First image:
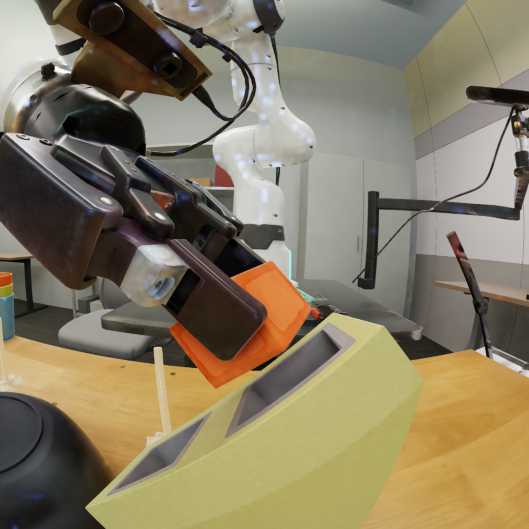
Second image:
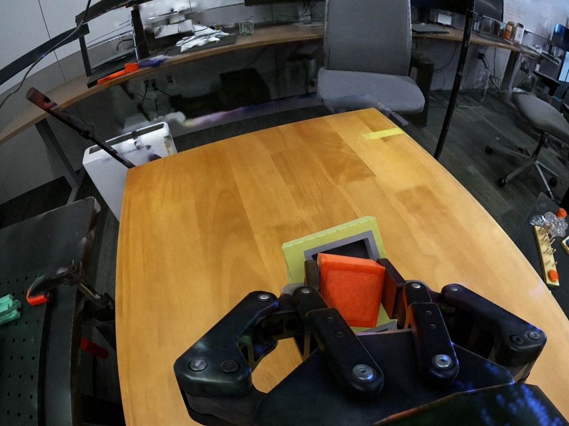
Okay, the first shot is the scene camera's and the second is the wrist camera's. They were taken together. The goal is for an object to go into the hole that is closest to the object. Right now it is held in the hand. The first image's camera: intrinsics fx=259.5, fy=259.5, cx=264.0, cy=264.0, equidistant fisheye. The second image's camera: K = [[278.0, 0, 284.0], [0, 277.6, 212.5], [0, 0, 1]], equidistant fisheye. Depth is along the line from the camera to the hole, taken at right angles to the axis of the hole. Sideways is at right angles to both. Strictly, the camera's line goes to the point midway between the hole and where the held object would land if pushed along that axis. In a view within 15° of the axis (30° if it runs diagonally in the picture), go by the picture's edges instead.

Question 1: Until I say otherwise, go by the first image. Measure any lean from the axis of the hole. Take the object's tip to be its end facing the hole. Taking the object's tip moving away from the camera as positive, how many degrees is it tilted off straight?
3°
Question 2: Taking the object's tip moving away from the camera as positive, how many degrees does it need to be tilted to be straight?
-3°
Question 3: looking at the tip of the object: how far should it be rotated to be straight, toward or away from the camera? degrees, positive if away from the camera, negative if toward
-3°
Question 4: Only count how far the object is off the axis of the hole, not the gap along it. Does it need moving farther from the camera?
No.
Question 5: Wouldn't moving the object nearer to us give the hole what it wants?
Yes
